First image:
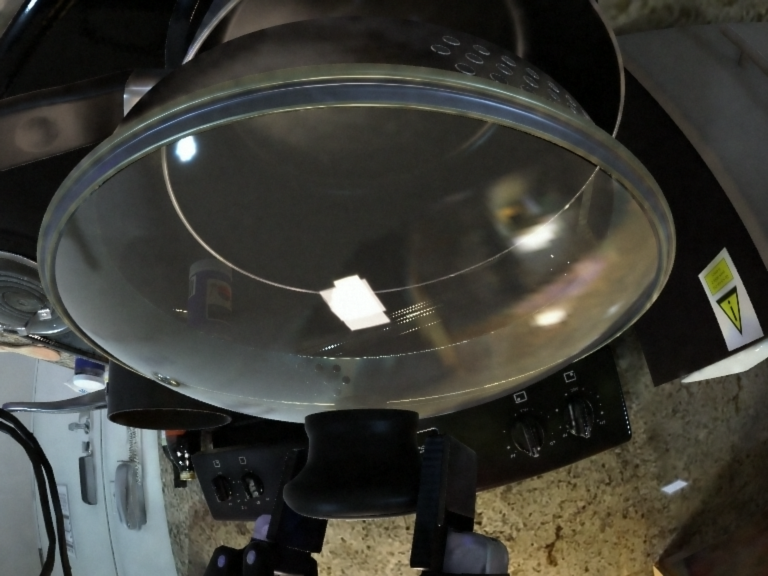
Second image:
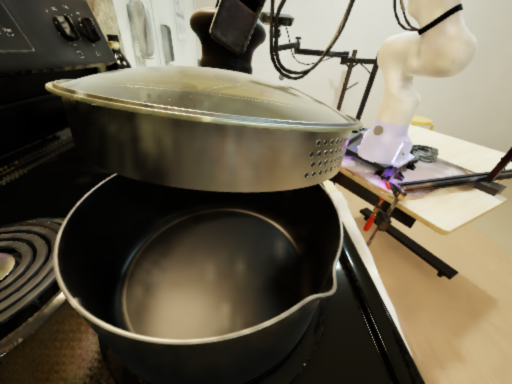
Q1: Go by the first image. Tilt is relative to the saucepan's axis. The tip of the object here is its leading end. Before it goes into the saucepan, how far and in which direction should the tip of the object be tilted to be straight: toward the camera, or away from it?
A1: 2.1° toward the camera
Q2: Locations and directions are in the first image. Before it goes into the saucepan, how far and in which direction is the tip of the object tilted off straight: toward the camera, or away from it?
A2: 2.1° away from the camera
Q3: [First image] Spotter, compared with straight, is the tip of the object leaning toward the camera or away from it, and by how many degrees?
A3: Away from the camera, 2.1°
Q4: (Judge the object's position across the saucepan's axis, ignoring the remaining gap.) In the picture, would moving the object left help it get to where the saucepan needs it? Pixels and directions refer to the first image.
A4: No
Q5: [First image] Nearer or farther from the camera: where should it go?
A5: nearer
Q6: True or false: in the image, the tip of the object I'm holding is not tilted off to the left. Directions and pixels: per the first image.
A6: True
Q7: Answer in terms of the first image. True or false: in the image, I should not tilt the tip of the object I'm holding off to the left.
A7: False
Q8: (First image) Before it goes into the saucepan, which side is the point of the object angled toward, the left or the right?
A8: It's angled toward the right.
